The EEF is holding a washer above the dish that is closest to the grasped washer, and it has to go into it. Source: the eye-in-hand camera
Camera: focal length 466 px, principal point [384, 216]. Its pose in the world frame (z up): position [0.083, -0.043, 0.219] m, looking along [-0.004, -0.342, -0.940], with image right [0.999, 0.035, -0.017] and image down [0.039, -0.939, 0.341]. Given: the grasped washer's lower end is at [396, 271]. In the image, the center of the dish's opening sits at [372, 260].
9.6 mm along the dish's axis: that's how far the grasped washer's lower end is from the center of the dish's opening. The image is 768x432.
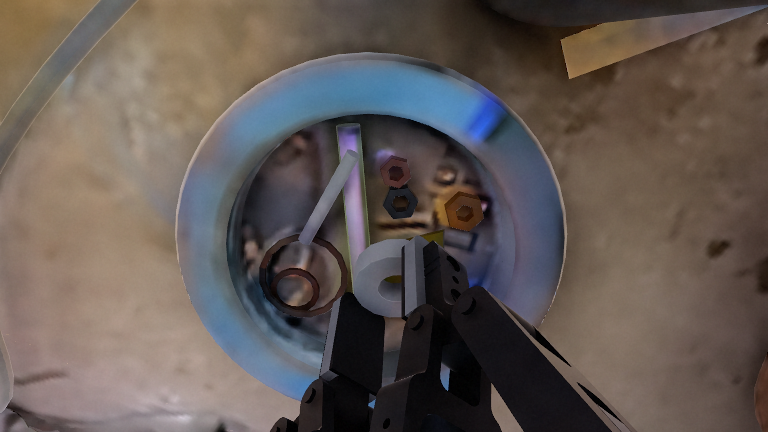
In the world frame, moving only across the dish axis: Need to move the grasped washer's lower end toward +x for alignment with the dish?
no

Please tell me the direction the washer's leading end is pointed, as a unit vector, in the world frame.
[-0.03, 0.29, -0.96]

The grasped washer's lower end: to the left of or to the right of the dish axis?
right

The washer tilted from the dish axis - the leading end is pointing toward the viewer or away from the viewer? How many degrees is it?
17.0° toward

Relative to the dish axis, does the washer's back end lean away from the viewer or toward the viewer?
away

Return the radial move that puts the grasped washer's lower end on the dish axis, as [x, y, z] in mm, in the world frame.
[-10.0, -0.5, 0.0]
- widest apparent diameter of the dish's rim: 294 px
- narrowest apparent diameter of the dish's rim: 267 px
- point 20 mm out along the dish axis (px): [370, 283]
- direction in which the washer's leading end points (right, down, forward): [-0.01, -0.60, 0.80]
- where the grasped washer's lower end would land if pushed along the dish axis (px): [395, 260]
